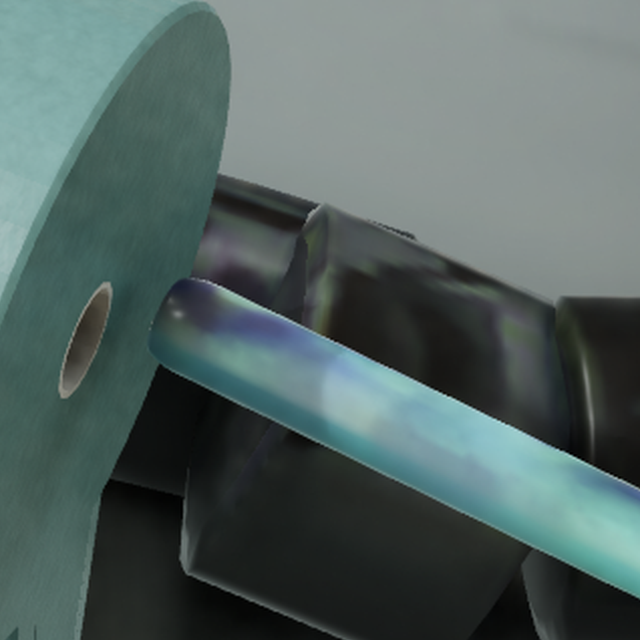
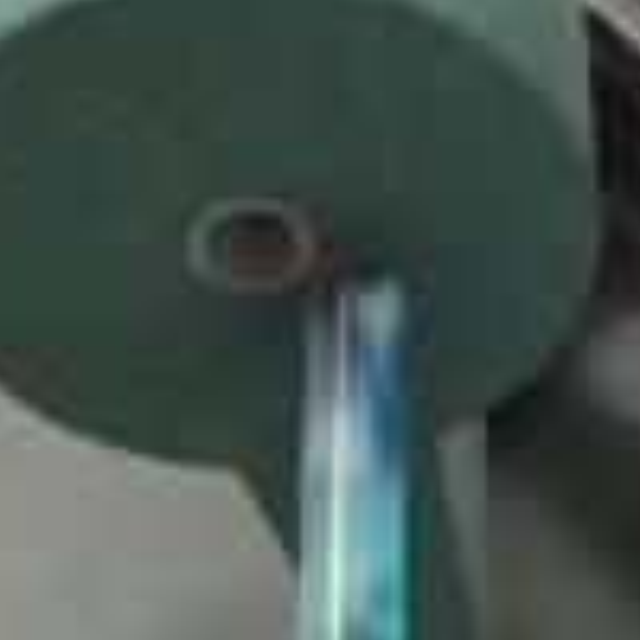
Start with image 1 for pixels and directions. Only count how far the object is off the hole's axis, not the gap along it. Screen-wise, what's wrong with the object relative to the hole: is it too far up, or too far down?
It's too far up on the screen.
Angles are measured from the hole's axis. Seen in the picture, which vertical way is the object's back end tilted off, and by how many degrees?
Down, 4°
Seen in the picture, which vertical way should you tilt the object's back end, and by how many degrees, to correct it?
Up, 4°
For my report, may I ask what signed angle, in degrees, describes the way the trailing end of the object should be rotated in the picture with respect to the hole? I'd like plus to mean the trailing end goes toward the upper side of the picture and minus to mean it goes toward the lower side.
+4°
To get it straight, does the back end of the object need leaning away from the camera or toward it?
Toward the camera
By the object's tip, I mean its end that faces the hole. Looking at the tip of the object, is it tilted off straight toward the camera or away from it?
Toward
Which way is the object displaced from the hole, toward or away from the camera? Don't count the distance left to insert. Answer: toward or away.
away
